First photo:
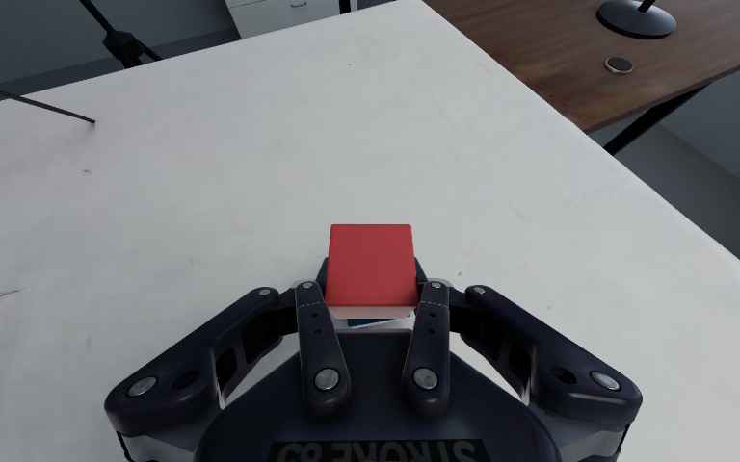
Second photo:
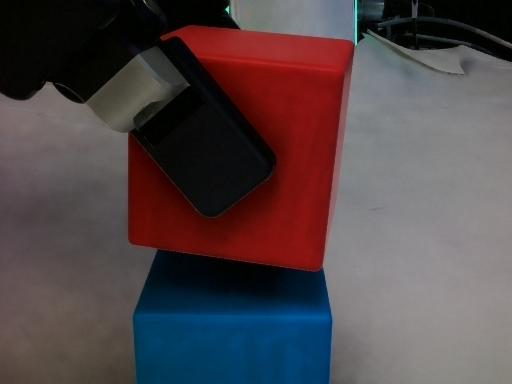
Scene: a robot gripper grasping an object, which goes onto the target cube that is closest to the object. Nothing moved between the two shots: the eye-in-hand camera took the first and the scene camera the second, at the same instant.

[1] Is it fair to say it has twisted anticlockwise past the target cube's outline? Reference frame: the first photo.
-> No
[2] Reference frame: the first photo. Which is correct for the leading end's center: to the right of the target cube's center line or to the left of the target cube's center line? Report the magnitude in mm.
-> 3.0 mm left
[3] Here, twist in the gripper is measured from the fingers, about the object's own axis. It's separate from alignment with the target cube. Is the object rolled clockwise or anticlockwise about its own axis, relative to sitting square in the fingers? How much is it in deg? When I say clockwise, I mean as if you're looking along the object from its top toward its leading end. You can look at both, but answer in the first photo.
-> 0°
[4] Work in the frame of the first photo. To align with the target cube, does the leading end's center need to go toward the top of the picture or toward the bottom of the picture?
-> down
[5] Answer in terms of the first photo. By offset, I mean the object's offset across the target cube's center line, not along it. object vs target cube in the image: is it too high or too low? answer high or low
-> high
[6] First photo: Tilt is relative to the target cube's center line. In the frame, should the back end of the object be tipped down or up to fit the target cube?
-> down
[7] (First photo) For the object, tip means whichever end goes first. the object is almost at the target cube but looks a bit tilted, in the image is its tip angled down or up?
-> its tip is angled down.
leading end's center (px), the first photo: (370, 284)
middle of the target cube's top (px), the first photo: (374, 288)
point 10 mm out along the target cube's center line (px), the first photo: (374, 286)
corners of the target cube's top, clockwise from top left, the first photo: (340, 264), (397, 255), (411, 316), (347, 327)
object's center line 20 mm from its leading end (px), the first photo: (370, 276)
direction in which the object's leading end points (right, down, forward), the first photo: [-0.01, 0.48, 0.88]
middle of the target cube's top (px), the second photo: (236, 272)
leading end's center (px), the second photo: (241, 222)
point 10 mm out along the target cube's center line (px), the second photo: (236, 239)
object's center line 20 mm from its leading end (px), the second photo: (246, 154)
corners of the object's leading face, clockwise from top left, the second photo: (181, 183), (335, 203), (320, 275), (125, 246)
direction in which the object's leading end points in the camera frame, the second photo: [-0.07, 0.94, 0.35]
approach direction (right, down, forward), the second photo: [-0.01, 0.95, 0.32]
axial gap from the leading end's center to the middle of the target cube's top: 13.8 mm
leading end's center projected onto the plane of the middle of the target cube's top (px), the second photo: (241, 267)
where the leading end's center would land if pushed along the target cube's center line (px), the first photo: (370, 287)
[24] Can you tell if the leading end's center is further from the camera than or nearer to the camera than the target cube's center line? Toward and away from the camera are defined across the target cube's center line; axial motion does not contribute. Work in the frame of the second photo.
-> further
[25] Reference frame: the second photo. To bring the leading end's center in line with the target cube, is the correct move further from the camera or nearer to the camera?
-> nearer
